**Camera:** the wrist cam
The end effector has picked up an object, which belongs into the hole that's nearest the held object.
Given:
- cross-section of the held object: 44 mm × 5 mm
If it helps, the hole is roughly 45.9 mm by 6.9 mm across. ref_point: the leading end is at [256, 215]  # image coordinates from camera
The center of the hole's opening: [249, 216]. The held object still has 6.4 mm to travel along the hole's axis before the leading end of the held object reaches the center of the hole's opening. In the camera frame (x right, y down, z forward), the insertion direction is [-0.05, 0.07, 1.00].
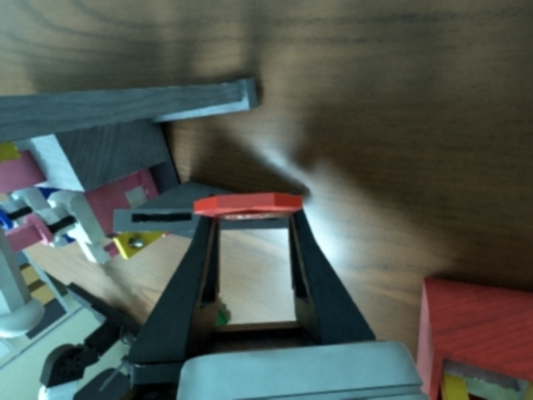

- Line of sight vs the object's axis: 4°
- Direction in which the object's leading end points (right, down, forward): [-0.01, 0.12, 0.99]
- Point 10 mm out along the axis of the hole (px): [249, 216]
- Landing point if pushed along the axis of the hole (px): [256, 215]
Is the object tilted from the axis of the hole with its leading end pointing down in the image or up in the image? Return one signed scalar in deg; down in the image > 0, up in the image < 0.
3
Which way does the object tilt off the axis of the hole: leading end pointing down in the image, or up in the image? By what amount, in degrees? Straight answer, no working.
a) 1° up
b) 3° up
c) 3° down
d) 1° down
c
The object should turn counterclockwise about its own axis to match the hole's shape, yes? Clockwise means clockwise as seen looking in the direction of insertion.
No
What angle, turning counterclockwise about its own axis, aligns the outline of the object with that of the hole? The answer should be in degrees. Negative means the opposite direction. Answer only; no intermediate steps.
-2
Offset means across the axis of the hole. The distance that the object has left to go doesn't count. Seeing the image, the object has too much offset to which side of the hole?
The right
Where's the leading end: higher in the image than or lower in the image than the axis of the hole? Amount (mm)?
0.6 mm higher
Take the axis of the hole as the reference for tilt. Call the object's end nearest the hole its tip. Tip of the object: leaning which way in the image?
Right
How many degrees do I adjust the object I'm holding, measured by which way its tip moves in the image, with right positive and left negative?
-3°
